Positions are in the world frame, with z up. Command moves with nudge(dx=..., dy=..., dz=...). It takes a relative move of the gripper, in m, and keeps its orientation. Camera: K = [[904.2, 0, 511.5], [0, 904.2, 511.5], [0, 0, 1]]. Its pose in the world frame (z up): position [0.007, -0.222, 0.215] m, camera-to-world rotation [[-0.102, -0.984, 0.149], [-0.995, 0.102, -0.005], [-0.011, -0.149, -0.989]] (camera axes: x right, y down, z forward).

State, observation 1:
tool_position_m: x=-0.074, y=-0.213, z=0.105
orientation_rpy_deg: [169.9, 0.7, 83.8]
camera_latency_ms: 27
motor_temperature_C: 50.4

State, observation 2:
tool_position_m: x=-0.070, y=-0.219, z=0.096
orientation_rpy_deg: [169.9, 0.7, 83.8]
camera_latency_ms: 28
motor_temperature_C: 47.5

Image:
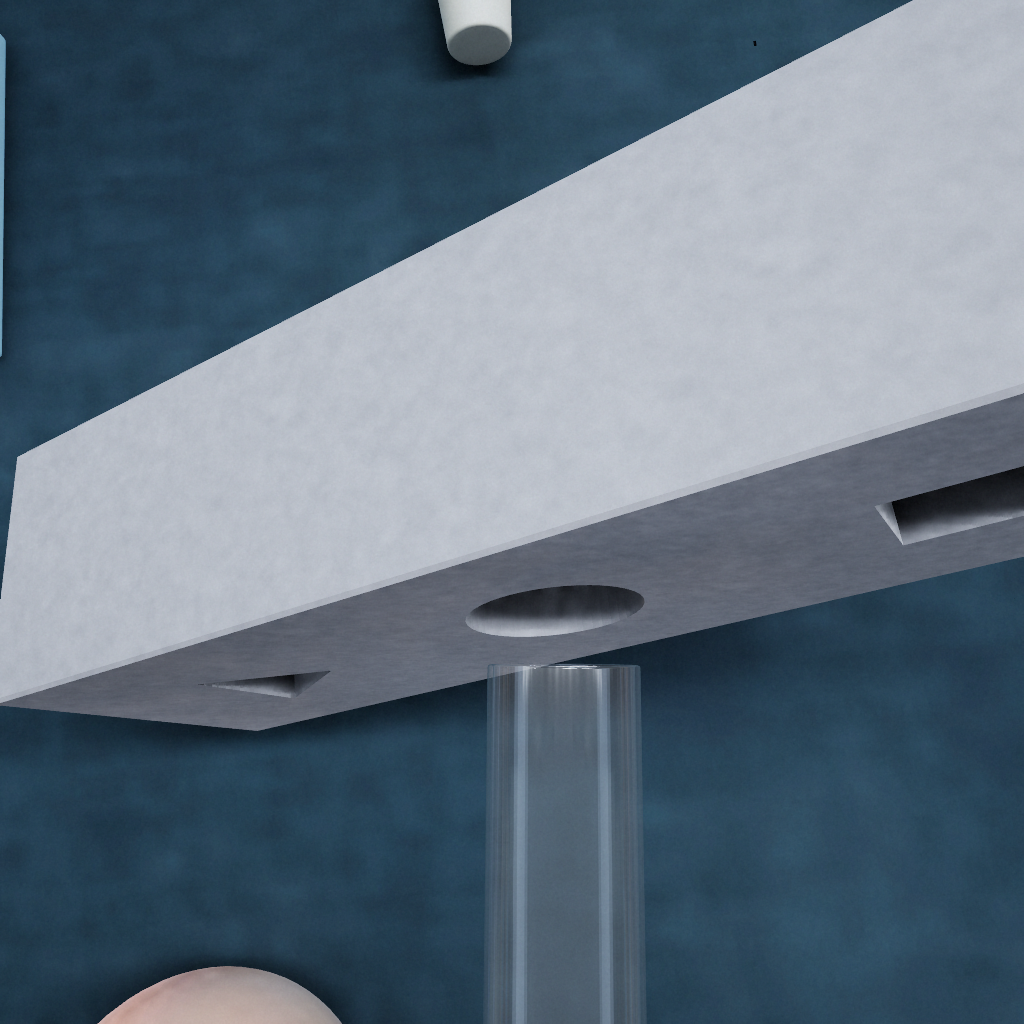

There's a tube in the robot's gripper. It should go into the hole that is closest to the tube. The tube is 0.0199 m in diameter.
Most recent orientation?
[169.9, 0.7, 83.8]
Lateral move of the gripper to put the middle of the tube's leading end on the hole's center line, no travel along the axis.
nudge(dx=0.000, dy=0.000, dz=0.000)
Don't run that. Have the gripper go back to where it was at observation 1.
nudge(dx=-0.004, dy=0.006, dz=0.009)
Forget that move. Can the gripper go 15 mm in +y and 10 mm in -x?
nudge(dx=-0.010, dy=0.015, dz=0.000)
